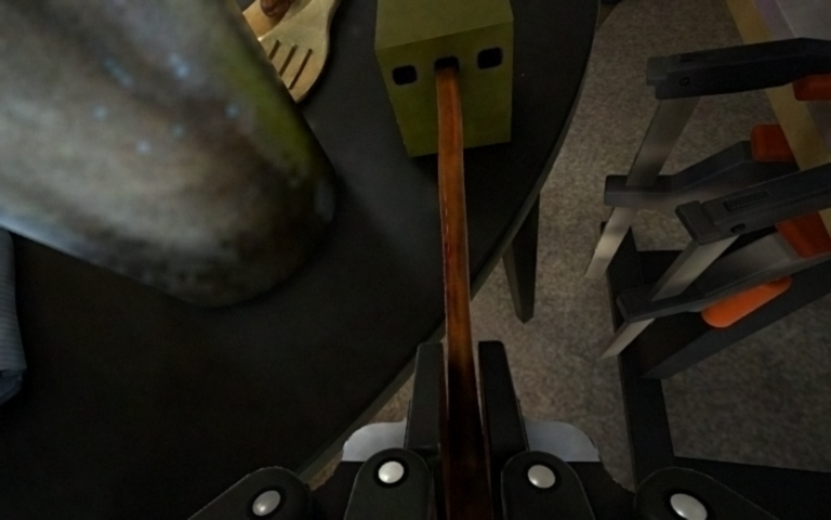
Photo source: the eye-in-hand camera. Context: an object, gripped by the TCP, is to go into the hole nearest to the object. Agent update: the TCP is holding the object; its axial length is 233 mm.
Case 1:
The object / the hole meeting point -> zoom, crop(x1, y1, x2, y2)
crop(390, 40, 500, 150)
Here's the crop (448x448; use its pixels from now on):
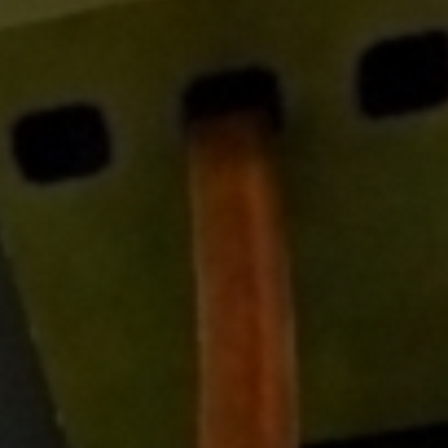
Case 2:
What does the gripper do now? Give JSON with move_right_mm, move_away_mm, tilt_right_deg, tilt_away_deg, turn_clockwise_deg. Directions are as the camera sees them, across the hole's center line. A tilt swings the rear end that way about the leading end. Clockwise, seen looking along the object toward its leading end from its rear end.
{"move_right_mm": 0.3, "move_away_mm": -2.1, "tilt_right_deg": 1, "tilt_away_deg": -1, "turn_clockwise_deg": 0}
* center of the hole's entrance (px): (231, 110)
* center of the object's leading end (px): (229, 132)
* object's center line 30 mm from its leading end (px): (240, 324)
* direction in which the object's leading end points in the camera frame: [0.00, -0.89, 0.46]
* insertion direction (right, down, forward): [-0.01, -0.88, 0.47]
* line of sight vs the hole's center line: 34.8°
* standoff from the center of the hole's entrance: 0.06 cm
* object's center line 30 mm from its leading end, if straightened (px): (243, 321)
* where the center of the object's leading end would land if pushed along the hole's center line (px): (229, 128)
